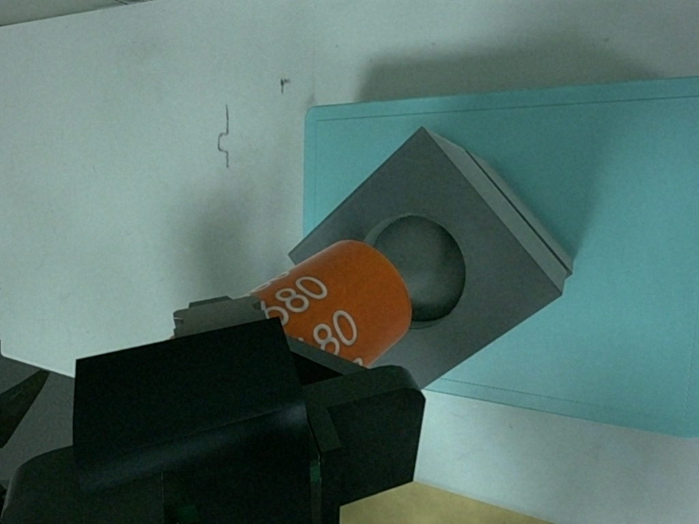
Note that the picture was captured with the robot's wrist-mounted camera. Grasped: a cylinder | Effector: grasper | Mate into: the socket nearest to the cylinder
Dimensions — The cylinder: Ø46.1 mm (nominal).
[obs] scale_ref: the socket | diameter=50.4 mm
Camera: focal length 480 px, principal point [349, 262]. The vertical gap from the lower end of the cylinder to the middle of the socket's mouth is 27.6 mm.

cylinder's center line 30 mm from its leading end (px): [312, 329]
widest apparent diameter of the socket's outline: 115 px
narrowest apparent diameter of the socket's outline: 108 px
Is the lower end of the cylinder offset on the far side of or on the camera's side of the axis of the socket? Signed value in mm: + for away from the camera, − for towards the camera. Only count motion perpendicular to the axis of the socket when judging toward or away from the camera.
10.6
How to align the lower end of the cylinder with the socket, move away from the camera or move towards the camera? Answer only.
towards
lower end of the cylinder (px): [364, 292]
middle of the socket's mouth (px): [408, 272]
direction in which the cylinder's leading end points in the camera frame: [0.65, -0.40, 0.64]
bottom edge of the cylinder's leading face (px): [391, 341]
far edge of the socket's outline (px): [359, 289]
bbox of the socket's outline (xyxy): [356, 214, 465, 328]
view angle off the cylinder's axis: 50°
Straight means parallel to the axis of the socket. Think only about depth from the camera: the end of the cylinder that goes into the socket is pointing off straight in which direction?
Toward the camera
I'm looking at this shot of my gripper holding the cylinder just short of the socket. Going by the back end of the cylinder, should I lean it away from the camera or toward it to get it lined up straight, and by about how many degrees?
Toward the camera, 24°
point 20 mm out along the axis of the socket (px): [392, 277]
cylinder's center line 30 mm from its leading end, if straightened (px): [330, 305]
